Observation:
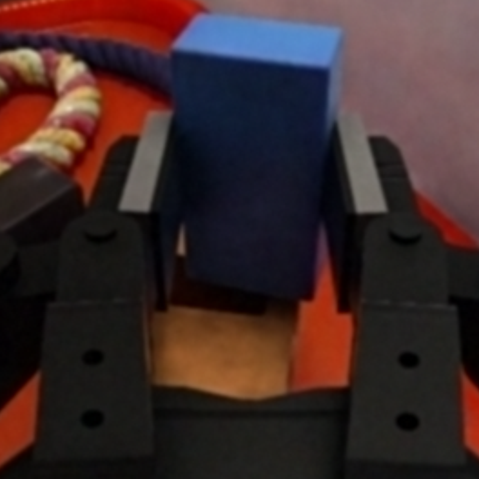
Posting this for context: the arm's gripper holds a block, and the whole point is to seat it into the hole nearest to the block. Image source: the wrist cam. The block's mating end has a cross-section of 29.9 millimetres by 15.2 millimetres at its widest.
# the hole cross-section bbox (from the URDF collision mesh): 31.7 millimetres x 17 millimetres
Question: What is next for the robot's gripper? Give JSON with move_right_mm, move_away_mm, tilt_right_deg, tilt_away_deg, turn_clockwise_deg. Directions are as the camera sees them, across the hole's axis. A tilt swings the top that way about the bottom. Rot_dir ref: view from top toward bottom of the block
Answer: {"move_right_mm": -12.6, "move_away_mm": 0.6, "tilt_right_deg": 1, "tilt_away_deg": 1, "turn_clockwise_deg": -8}

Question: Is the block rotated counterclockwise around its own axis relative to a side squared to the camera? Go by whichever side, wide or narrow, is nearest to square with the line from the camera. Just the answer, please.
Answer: No

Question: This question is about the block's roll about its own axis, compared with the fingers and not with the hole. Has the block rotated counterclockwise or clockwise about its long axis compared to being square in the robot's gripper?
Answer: Clockwise
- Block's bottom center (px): (257, 269)
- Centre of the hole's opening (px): (203, 282)
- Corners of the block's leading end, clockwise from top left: (206, 236), (327, 258), (313, 305), (185, 279)
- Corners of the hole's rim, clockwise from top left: (147, 250), (274, 265), (265, 316), (129, 299)
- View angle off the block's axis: 44 deg
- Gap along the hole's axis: 5 mm
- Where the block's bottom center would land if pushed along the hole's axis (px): (257, 284)
